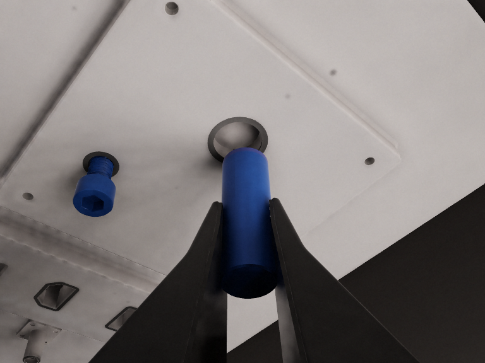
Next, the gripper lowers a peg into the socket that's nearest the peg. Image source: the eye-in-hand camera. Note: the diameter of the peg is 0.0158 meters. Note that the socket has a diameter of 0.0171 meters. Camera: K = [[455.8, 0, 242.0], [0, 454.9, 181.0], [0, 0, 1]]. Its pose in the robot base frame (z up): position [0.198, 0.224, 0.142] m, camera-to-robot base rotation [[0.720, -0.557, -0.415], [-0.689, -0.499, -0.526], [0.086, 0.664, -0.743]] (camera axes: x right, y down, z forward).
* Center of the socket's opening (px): [237, 142]
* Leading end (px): [245, 164]
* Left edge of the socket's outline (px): [213, 145]
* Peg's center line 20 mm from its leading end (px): [246, 205]
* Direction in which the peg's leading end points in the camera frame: [-0.01, -0.68, 0.73]
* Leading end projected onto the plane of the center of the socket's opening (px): [243, 153]
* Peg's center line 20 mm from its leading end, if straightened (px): [251, 204]
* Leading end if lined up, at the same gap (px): [239, 153]
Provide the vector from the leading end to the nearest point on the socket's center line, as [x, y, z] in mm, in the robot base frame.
[1.9, 5.0, 0.0]
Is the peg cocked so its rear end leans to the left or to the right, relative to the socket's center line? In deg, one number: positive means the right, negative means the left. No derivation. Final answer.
-4
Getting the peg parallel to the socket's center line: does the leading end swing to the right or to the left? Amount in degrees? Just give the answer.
4° left
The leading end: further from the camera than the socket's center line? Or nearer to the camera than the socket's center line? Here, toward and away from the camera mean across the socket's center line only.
Further
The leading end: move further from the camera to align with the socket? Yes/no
No
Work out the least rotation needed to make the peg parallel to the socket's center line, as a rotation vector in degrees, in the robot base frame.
[2, 4, 0]
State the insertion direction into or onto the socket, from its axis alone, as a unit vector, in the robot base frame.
[0.00, 0.00, -1.00]
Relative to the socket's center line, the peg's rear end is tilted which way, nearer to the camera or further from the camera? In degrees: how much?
1° further
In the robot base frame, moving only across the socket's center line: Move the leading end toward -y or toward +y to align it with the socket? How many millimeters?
5.0 mm +y
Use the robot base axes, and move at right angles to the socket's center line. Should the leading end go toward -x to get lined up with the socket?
No
